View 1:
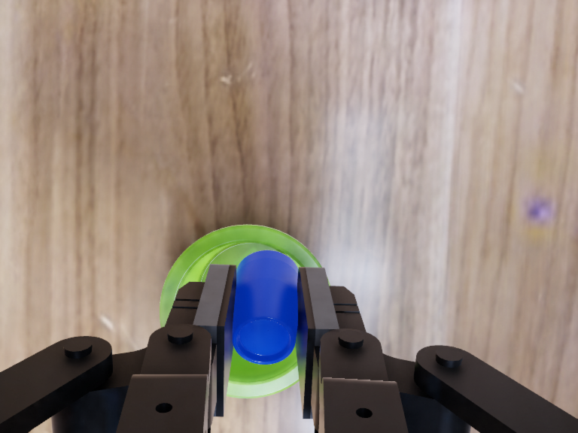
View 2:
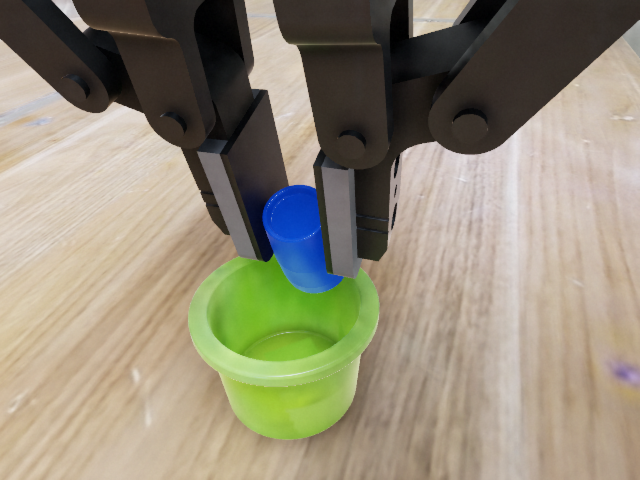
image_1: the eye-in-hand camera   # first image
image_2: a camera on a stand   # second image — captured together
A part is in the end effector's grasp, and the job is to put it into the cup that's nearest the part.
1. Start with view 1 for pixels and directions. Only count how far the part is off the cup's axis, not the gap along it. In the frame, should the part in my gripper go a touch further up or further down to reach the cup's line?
down
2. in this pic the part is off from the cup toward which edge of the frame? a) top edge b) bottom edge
a
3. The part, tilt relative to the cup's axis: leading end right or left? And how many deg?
1 deg right
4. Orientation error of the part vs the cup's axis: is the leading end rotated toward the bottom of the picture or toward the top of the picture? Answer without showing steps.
Up
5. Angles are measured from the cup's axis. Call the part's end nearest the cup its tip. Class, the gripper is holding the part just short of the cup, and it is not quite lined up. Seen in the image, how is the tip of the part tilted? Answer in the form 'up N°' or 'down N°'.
up 27°
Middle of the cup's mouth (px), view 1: [247, 312]
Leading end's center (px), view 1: [267, 276]
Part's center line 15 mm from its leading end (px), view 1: [265, 309]
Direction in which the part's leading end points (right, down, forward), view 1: [0.01, -0.50, 0.87]
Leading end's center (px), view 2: [316, 263]
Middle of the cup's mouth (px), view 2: [284, 299]
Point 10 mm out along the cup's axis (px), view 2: [281, 271]
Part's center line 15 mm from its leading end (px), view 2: [305, 238]
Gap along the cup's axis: 5.1 mm
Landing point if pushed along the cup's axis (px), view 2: [317, 277]
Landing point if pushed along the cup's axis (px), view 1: [268, 274]
